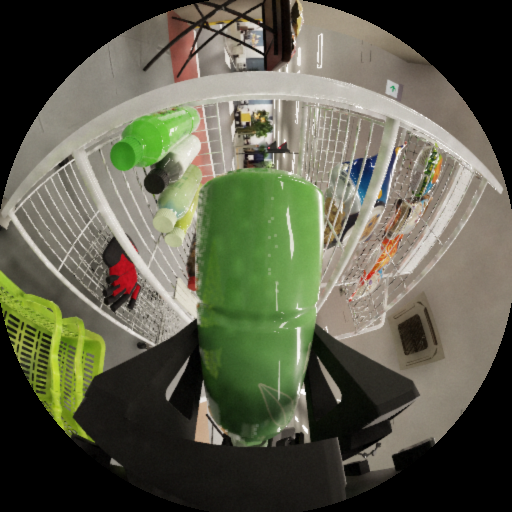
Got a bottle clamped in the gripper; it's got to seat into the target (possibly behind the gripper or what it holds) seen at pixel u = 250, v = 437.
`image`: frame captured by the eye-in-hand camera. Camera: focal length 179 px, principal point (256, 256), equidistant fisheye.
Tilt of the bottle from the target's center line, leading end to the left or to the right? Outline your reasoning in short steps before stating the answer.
Leading end at (250, 433)
50 mm back along its center line: (252, 400)
If it were straight, that would be at (245, 392)
The difference has a component of 5.3 px to the right
At about 1.49 px/mm, that's 5.3 / 1.49 = 3.6 mm
Its back end leans asin(3.6 / 50) = 4° that way, so its leading end points to the left
Answer: left
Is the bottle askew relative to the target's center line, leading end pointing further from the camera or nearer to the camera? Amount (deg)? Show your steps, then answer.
Leading end at (250, 433)
50 mm back along its center line: (252, 400)
If it were straight, that would be at (245, 392)
The difference has a component of 7.3 px nearer to the camera
At about 0.86 px/mm, that's 7.3 / 0.86 = 8.5 mm
Its back end leans asin(8.5 / 50) = 10° that way, so its leading end points further from the camera
Answer: further, 10°
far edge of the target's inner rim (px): (249, 426)
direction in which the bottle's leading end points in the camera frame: [-0.04, 1.00, 0.07]
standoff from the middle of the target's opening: 5.8 mm
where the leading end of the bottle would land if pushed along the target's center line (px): (250, 437)
